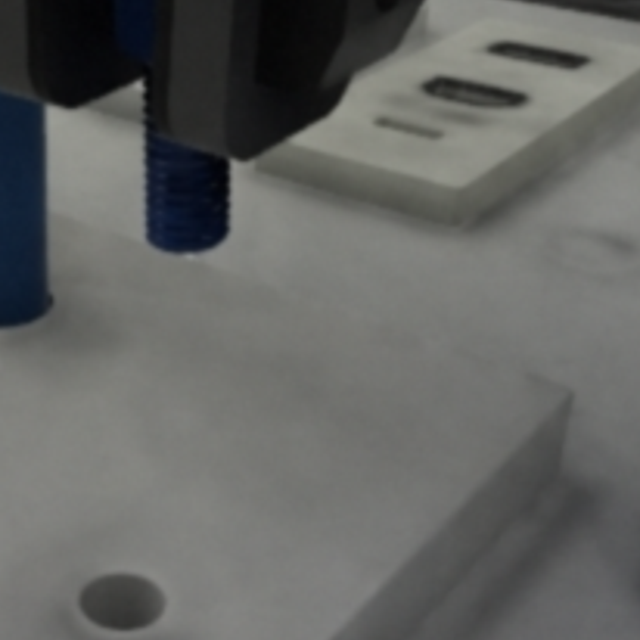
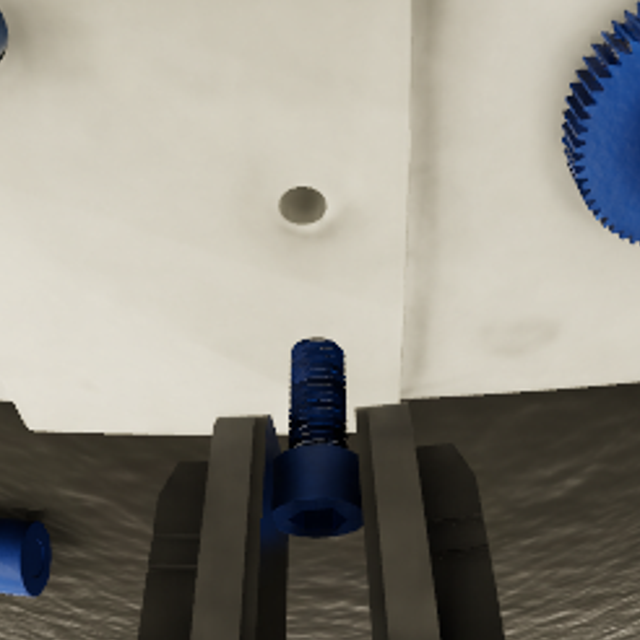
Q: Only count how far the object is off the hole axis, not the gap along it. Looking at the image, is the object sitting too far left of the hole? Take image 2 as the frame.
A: No
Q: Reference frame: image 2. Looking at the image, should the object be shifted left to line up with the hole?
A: Yes
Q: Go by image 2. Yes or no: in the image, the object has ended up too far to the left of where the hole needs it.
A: No
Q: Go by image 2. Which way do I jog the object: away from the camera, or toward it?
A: away
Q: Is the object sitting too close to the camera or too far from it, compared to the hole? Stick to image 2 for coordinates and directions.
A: Too close
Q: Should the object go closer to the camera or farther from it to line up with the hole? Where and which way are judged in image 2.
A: Farther
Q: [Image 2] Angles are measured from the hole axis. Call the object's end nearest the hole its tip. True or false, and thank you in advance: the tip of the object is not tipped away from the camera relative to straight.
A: True
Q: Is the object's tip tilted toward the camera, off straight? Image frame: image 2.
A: Yes.
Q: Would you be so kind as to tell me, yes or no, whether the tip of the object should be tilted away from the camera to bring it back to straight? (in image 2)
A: Yes
